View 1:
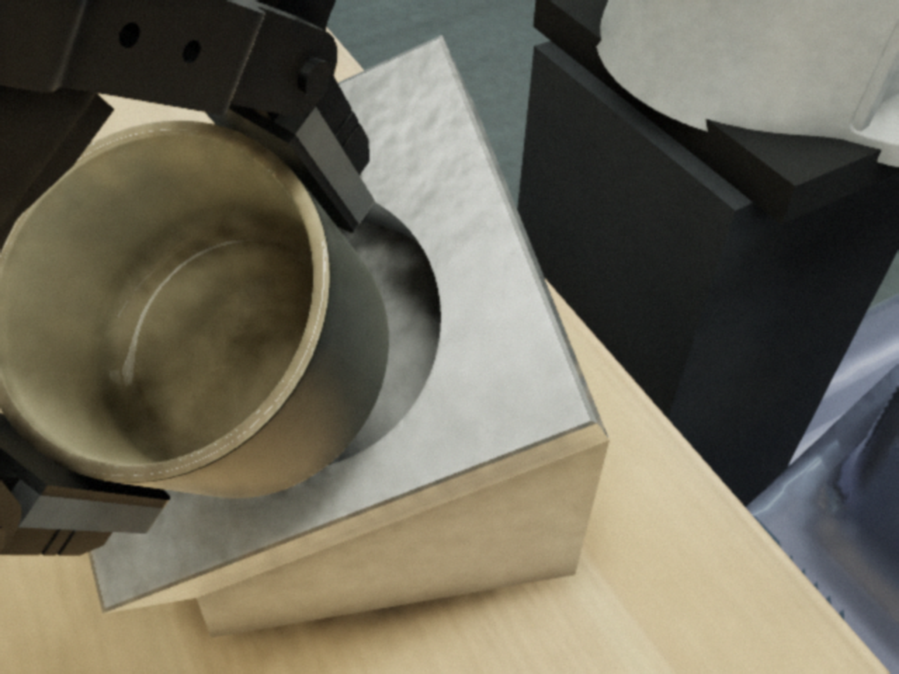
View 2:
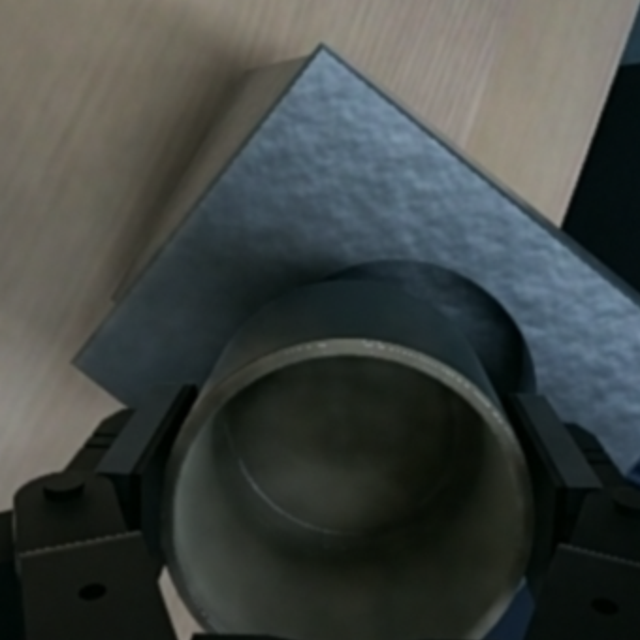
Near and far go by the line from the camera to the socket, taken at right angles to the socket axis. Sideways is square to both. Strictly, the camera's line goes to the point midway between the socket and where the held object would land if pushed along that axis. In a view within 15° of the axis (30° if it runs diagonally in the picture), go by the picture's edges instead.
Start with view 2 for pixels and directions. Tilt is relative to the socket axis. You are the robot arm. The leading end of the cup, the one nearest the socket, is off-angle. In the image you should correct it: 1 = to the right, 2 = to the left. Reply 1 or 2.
1

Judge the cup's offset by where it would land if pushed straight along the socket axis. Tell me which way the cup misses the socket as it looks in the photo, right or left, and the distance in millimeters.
Left, 9 millimeters

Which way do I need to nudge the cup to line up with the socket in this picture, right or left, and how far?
Right, 9 mm
